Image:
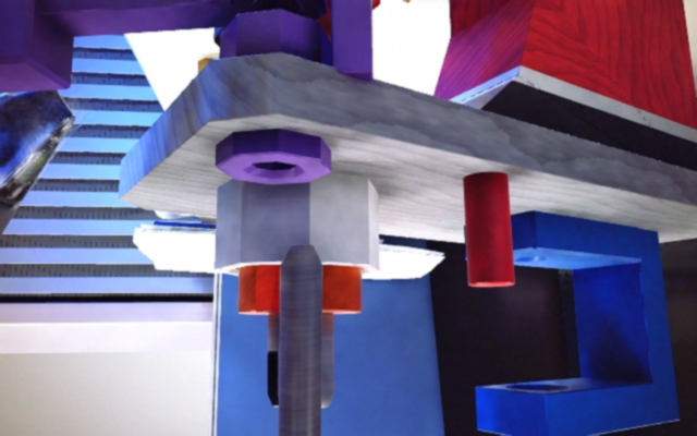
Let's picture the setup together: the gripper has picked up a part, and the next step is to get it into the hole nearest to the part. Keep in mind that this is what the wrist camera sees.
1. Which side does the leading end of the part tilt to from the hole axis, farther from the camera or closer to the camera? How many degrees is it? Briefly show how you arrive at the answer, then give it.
If it were straight, the part would be seen about 81° from end-on
It's seen about 91° from end-on
Its back end leans 91 - 81 = 10° farther from the camera, so its leading end points closer to the camera
Answer: 10° closer

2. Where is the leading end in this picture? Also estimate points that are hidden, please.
(302, 244)

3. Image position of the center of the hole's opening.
(274, 170)

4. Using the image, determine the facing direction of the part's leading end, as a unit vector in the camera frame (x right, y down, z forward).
[0.01, -1.00, 0.03]

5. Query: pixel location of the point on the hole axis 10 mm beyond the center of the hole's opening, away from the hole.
(273, 229)

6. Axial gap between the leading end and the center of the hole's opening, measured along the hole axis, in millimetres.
12.5 mm

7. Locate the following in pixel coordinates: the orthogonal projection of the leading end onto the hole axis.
(272, 244)

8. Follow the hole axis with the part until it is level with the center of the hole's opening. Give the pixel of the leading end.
(302, 171)
